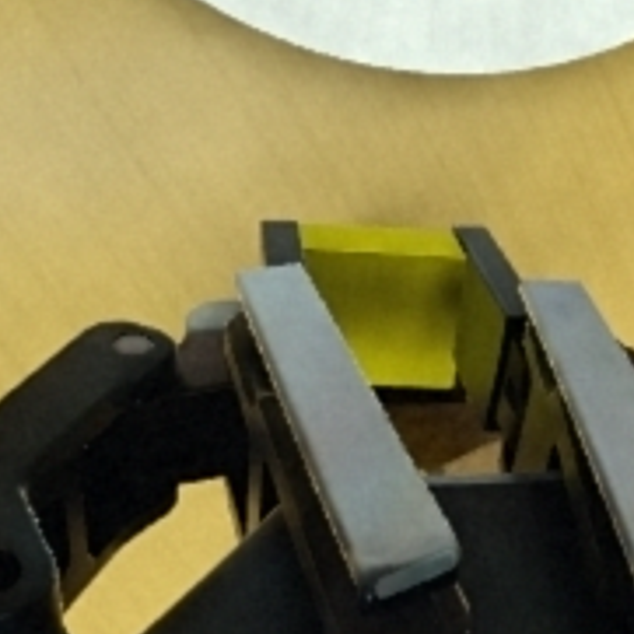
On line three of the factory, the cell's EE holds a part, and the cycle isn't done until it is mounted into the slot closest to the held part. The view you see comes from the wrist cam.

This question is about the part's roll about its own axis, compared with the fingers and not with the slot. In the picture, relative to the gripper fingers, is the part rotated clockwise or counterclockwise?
It's rotated clockwise.

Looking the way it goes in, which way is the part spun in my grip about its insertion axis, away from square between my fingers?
Clockwise

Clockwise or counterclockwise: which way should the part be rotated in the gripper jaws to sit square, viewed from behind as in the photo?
Counterclockwise

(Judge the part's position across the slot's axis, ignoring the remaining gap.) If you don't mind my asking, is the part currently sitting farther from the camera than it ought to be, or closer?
closer

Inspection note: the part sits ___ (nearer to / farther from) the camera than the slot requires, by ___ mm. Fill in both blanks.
Nearer to, 4.1 mm

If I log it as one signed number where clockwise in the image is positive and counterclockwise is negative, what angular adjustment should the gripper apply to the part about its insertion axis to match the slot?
-6°

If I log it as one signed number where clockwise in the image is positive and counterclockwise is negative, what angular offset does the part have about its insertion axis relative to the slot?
6°

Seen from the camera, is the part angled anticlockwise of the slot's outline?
No

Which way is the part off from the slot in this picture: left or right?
left
